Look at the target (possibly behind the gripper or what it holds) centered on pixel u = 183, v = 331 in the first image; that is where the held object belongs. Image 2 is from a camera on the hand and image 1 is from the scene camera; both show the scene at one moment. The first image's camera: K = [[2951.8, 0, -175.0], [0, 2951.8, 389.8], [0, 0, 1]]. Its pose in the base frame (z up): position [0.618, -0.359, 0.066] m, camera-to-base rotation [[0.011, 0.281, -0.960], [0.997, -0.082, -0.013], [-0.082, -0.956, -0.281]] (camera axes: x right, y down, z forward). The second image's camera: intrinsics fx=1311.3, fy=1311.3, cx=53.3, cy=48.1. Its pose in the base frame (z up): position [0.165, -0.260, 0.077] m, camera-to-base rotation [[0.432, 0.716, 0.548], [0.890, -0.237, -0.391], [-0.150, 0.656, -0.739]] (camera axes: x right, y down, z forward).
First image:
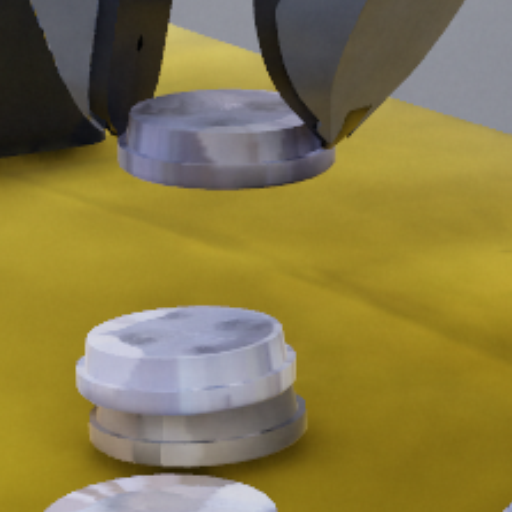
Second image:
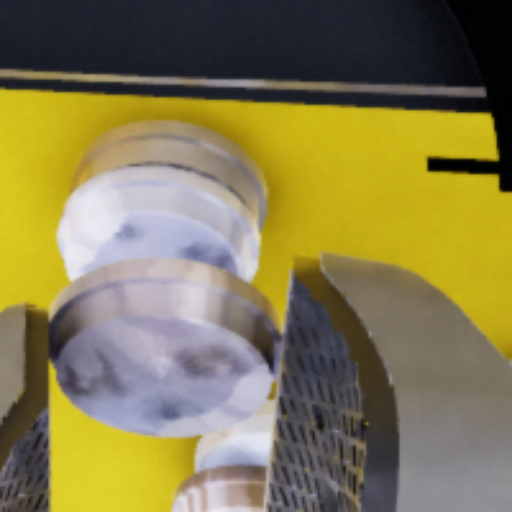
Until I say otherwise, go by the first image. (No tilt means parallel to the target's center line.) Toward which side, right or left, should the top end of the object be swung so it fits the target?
left
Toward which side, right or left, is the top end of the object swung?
right
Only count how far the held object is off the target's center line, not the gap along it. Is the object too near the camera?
No
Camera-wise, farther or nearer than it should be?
Farther
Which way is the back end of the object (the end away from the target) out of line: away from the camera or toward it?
Toward it
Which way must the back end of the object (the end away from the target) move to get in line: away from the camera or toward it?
Away from the camera
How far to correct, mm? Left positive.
5.9 mm
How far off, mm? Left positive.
-5.9 mm
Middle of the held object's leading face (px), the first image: [226, 163]
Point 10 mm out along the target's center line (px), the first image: [179, 249]
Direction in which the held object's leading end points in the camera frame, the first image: [0.04, 0.95, 0.32]
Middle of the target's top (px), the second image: [154, 271]
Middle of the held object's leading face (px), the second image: [164, 328]
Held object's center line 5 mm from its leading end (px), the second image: [163, 366]
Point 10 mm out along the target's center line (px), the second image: [146, 336]
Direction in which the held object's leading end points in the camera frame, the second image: [0.10, -0.67, 0.73]
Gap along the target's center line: 17.6 mm
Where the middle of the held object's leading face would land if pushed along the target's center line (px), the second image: [177, 209]
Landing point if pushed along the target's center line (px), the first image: [232, 304]
